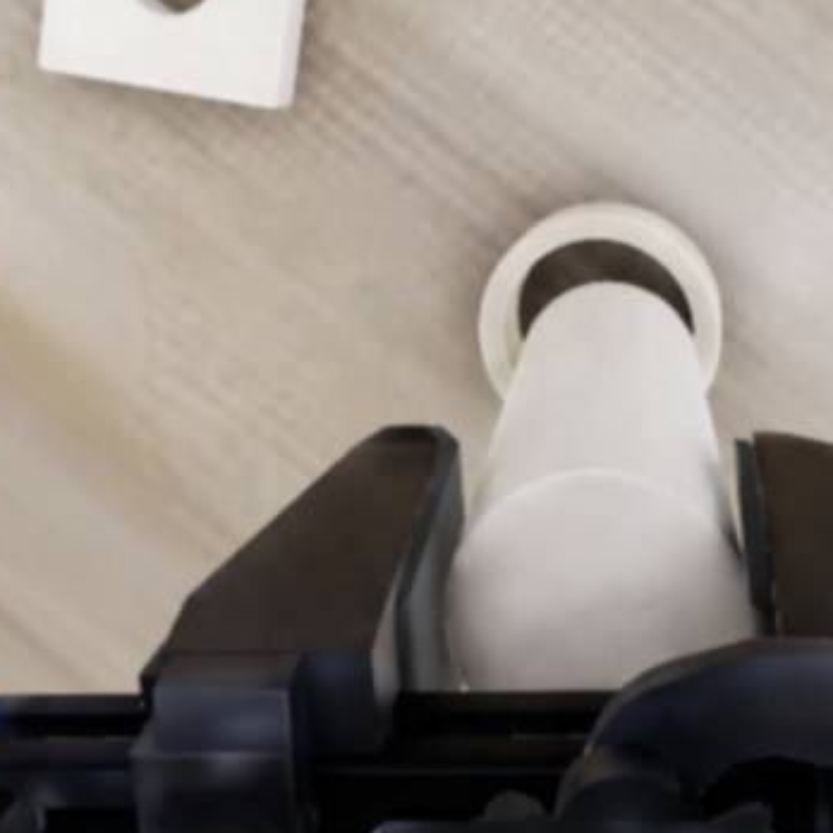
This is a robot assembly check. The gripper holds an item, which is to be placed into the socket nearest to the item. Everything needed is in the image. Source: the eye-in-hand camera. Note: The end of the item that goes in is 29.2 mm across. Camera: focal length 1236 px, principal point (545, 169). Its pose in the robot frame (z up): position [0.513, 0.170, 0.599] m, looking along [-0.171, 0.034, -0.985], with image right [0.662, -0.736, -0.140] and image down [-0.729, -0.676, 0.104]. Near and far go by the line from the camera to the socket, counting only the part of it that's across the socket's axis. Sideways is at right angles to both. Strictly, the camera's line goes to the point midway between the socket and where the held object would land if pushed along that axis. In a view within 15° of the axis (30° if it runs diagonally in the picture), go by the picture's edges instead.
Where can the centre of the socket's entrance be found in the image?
(597, 334)
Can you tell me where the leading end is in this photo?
(608, 368)
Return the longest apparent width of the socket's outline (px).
196 px
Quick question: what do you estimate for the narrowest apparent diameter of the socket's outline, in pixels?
188 px
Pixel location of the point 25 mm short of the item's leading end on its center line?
(606, 413)
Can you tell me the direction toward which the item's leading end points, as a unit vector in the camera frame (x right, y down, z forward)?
[0.07, -0.11, 0.99]
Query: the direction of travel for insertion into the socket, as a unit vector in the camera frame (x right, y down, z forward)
[0.14, -0.10, 0.98]
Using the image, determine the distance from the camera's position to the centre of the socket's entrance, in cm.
21.0 cm
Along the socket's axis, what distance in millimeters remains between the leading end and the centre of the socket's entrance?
Hard to tell when looking along the axis: probably 0 to 8 mm. A look from the side would help.
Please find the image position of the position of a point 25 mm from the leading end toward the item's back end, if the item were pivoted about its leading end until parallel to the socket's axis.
(593, 413)
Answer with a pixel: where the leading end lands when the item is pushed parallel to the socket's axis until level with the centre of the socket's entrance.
(610, 363)
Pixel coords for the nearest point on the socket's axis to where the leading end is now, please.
(595, 339)
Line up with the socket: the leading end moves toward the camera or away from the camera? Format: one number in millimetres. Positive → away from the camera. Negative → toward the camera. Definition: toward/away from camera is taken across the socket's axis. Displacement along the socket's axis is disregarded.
-4
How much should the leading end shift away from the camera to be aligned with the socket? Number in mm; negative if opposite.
-4
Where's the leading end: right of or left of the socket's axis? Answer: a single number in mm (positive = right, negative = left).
+4
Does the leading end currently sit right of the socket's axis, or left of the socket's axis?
right
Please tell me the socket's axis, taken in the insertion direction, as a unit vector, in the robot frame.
[0.00, 0.00, -1.00]
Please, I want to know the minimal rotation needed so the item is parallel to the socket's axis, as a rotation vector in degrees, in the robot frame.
[-3, -3, 0]
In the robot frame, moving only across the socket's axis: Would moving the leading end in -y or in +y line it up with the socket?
+y
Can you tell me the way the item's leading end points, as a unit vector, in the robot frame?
[-0.05, 0.06, -1.00]
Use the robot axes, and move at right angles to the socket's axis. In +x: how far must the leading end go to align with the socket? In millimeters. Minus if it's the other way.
+2
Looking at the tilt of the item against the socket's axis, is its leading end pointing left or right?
left
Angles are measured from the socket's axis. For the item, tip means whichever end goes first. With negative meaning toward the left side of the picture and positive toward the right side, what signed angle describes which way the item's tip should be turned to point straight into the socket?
+4.0°
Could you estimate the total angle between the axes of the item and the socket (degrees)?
4.2°
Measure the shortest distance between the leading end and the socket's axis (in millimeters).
5 mm
